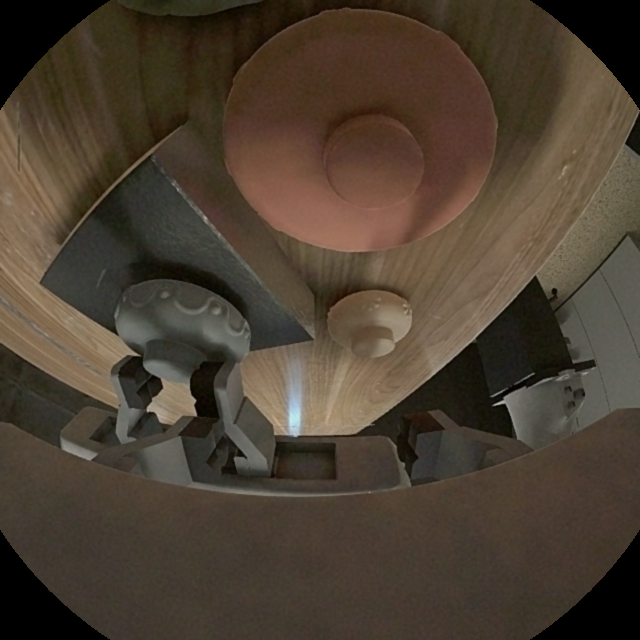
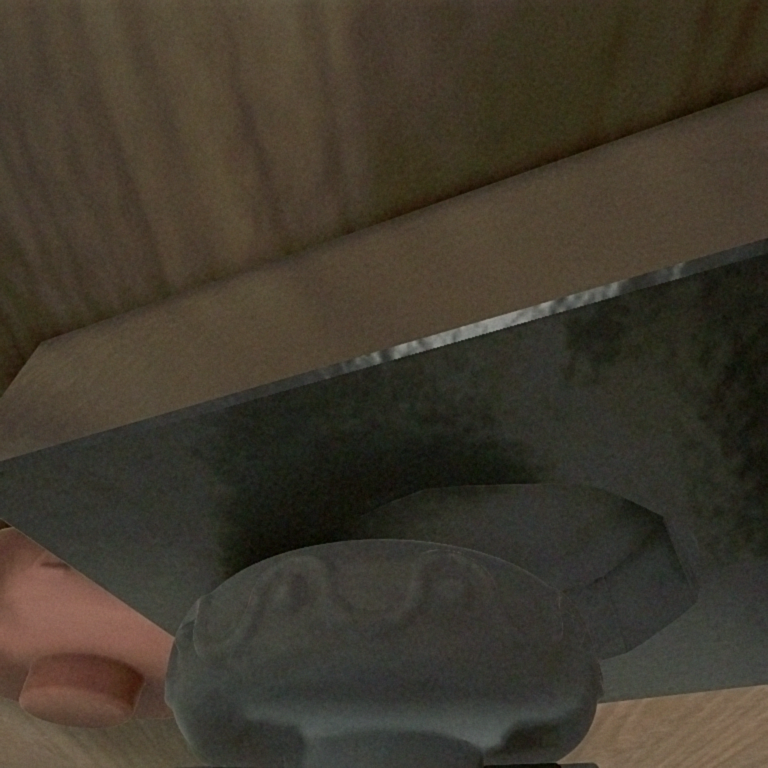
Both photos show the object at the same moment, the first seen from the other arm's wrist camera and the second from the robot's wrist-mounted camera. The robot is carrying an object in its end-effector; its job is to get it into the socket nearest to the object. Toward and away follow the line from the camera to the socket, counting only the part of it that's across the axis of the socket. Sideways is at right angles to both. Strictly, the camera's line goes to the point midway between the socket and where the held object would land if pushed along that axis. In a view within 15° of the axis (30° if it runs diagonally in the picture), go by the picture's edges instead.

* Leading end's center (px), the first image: [185, 316]
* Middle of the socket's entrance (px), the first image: [157, 310]
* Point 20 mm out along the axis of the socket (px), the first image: [145, 349]
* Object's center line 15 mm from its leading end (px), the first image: [177, 347]
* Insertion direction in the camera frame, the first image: [-0.02, -0.86, 0.51]
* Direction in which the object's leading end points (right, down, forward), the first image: [-0.01, -0.85, 0.52]
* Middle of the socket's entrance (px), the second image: [488, 605]
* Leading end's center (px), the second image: [384, 626]
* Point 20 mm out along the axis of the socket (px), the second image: [507, 745]
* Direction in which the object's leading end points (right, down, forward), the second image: [0.00, -0.68, 0.73]
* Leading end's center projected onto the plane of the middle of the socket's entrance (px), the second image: [384, 603]
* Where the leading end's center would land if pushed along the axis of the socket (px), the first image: [187, 309]

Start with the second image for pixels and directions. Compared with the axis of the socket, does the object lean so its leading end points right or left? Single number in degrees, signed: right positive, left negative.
-0.3

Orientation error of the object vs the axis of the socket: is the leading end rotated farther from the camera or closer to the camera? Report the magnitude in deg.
0.5 degrees closer

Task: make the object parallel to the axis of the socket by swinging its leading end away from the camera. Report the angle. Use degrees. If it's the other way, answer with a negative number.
0.5

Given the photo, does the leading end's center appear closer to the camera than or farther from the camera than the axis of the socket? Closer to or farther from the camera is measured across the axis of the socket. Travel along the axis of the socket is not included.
Closer

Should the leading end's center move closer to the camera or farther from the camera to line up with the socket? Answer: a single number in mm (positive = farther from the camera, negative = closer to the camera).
1.9
